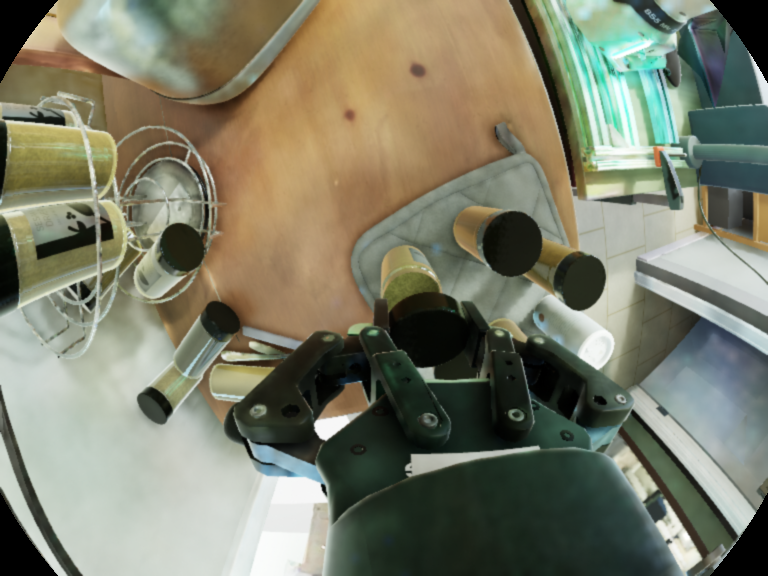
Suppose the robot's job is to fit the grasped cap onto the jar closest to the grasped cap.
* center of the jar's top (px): (412, 297)
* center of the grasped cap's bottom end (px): (425, 323)
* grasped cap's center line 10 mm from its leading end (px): (428, 336)
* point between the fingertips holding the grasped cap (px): (422, 316)
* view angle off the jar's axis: 21°
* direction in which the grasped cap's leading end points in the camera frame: [-0.04, -0.59, 0.81]
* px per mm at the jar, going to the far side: 1.4
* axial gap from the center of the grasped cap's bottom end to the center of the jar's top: 43 mm
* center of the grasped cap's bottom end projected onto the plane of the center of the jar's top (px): (417, 296)
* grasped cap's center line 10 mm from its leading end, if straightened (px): (427, 332)
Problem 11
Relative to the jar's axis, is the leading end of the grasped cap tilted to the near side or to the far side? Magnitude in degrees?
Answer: 18° to the near side
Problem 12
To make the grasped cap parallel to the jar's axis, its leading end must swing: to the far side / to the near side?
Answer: far side
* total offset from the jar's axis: 4 mm
